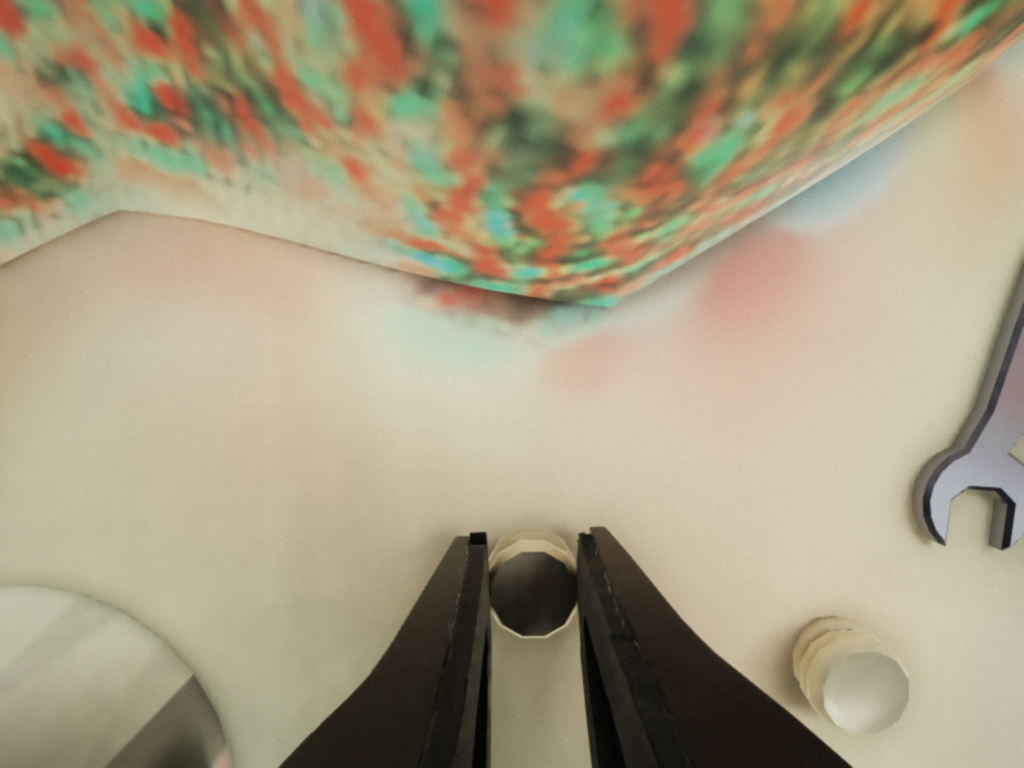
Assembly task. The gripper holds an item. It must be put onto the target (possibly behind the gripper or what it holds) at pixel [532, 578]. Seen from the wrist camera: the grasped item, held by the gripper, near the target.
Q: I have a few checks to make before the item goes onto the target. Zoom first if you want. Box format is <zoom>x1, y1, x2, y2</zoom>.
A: <zoom>470, 510, 620, 660</zoom>
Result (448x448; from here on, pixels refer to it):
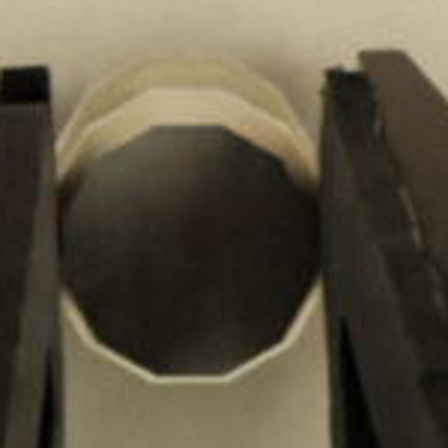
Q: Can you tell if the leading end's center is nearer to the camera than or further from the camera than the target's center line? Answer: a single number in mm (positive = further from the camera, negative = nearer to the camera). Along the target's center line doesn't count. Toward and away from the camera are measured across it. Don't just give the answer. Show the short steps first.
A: Leading end at (187, 222), target at (186, 203)
Gap along the axis ≈ 3.3 mm
Pushed straight on, it lands at (185, 199)
Its miss has a component of 3.8 px nearer to the camera
Scale that way ≈ 16.31 px/mm
Offset = 3.8 / 16.31 = 0.2 mm
So: -0.2
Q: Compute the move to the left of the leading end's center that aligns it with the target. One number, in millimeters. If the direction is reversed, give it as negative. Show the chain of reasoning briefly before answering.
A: Leading end at (187, 222), target at (186, 203)
Gap along the axis ≈ 3.3 mm
Pushed straight on, it lands at (185, 199)
Its miss has a component of 0.5 px to the left
Scale that way ≈ 16.74 px/mm
Offset = 0.5 / 16.74 = 0.0 mm
So: 0.0
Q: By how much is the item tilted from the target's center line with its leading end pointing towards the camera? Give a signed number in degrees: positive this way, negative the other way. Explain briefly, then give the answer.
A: If it were straight, the item would be seen about 23° from end-on
It's seen about 19° from end-on
Its back end leans 23 - 19 = 4° nearer to the camera, so its leading end points further from the camera
So: -4
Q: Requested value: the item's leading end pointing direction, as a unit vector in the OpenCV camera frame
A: [0.01, 0.00, 1.00]
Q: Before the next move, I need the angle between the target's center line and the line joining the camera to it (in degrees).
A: 23
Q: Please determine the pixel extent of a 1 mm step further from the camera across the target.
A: 16.3
